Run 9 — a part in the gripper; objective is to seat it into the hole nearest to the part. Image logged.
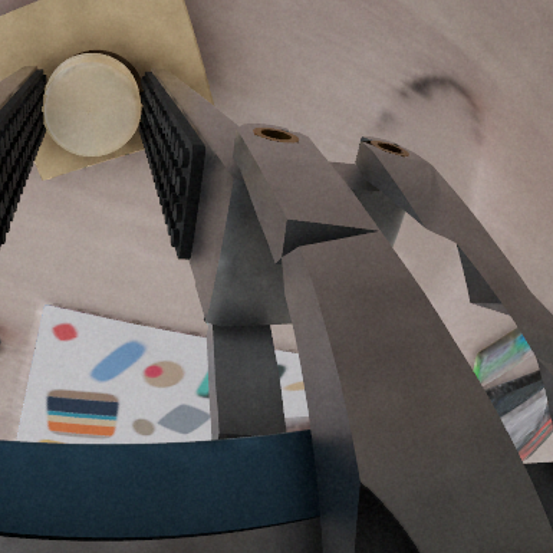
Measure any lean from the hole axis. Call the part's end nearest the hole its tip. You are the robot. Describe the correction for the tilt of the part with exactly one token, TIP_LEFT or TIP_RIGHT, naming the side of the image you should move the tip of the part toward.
TIP_RIGHT
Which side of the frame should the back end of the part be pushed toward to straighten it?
Left
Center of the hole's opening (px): (97, 96)
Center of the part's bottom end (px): (91, 98)
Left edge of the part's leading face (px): (45, 99)
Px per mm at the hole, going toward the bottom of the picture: 3.0
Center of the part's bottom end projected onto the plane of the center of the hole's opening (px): (92, 97)
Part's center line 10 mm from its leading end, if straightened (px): (89, 104)
